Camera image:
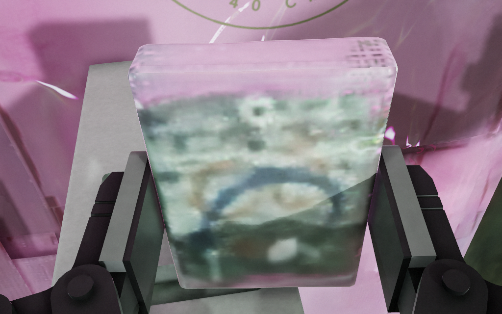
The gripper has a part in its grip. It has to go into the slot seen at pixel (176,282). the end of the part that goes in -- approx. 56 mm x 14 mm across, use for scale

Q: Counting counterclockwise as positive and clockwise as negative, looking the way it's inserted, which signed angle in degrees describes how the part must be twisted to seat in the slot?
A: 9°
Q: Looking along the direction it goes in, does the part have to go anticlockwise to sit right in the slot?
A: Yes
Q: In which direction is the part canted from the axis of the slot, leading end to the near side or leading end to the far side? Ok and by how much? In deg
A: 1° to the near side
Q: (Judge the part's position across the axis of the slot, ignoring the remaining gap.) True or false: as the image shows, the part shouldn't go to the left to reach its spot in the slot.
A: False
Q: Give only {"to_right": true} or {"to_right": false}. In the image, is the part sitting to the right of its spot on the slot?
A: {"to_right": true}
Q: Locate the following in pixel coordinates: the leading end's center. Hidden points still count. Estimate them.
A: (267, 272)
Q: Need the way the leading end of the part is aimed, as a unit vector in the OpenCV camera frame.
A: [0.04, 0.74, 0.67]
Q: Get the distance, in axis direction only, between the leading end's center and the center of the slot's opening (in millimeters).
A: 4.3
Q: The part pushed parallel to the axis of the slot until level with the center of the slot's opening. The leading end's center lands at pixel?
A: (267, 279)
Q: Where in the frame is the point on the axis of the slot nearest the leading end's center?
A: (174, 274)
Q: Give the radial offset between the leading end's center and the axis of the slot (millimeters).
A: 30.1
